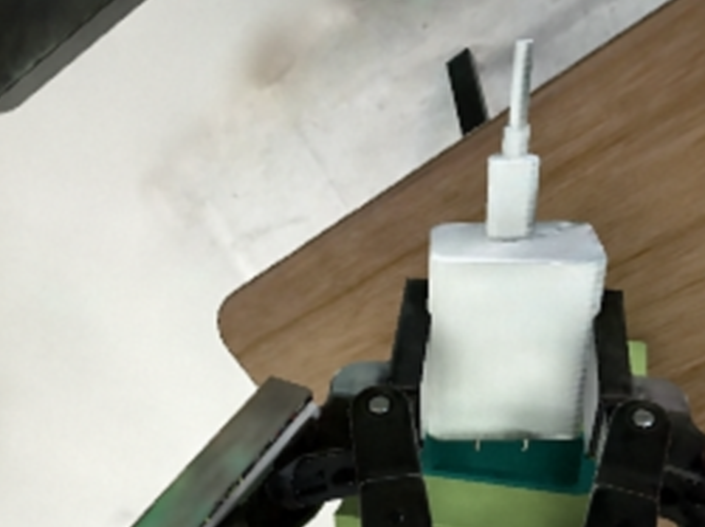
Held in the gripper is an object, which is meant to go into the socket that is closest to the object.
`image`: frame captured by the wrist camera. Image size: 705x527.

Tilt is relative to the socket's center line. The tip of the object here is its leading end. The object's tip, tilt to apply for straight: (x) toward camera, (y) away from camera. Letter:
x
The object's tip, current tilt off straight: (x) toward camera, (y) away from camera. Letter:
y
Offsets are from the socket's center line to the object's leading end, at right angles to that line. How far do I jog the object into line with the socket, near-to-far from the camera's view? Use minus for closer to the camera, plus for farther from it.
-2.5 mm
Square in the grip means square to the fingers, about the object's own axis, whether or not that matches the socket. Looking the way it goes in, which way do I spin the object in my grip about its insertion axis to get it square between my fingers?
Clockwise
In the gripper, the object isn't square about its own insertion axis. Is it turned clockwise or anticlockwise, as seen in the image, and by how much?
anticlockwise, 8°
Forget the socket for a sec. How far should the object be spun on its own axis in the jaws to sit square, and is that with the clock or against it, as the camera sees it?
8 degrees with the clock
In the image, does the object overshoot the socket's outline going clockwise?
No.
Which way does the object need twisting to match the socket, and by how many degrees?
Clockwise, 16°
